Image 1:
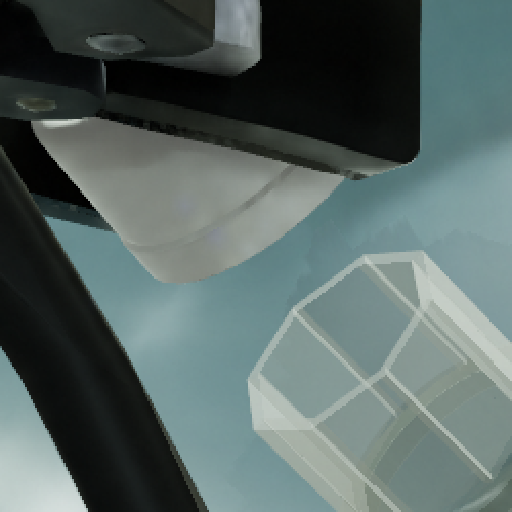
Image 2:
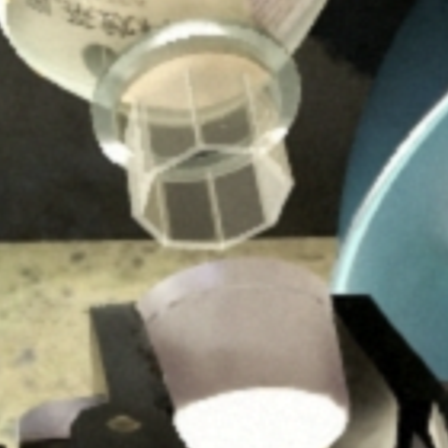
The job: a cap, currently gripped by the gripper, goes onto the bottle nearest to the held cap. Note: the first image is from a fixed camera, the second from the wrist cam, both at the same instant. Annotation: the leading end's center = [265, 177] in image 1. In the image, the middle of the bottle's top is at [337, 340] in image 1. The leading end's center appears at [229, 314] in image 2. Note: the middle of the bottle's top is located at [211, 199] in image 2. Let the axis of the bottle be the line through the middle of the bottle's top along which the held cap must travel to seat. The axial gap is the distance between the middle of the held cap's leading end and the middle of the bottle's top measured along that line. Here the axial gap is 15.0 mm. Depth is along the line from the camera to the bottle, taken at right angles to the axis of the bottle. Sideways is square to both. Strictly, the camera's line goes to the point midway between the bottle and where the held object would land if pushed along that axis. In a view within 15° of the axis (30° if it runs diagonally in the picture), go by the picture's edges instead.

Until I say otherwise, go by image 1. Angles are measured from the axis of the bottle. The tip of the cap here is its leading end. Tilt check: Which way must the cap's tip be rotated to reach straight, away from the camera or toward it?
The tip must be rotated 3° away from the camera.

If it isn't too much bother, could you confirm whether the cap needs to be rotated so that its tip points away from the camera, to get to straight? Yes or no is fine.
Yes

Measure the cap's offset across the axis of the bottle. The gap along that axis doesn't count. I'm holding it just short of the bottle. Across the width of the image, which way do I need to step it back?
To the left.

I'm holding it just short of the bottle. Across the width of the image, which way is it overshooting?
To the right.

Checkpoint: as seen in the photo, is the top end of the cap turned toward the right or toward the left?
right

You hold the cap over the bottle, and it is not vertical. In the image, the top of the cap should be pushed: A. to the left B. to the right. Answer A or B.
A

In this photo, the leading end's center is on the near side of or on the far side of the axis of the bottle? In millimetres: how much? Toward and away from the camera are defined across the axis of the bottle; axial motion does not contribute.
6 mm to the far side

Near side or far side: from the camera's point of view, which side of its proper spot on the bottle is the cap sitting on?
Far side
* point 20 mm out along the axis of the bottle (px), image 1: [206, 206]
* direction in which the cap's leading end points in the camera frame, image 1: [0.61, 0.69, 0.39]
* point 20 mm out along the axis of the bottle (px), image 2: [230, 306]
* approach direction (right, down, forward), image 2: [-0.03, -0.82, 0.57]
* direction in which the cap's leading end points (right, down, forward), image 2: [-0.04, -0.86, 0.51]
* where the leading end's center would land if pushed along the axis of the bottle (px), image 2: [215, 237]
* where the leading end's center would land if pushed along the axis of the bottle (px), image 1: [360, 276]
